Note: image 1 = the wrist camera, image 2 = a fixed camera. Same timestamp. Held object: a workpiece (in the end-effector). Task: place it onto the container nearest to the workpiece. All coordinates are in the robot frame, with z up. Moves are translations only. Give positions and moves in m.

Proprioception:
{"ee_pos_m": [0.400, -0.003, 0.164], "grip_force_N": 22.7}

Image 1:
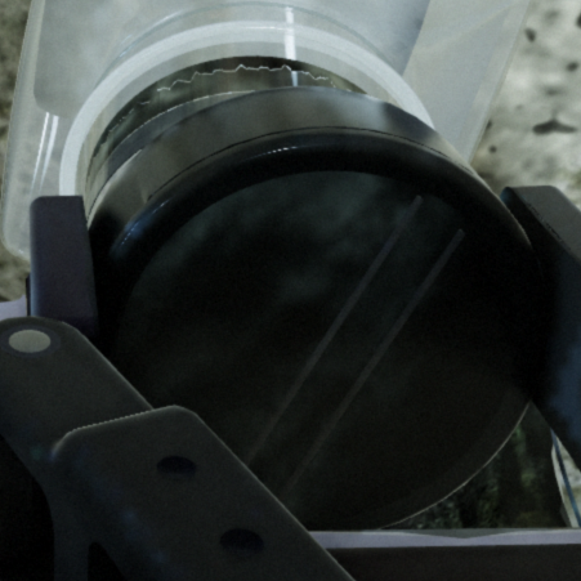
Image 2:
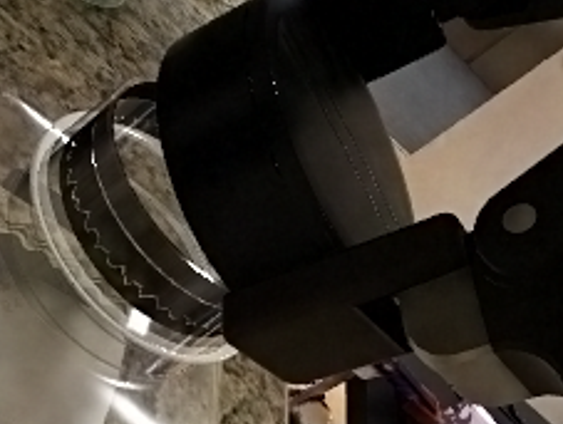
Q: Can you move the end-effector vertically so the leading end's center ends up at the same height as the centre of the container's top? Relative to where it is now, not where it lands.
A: [0.000, 0.000, -0.007]
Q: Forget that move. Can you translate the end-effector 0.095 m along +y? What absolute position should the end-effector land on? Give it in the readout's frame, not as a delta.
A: [0.400, 0.092, 0.164]
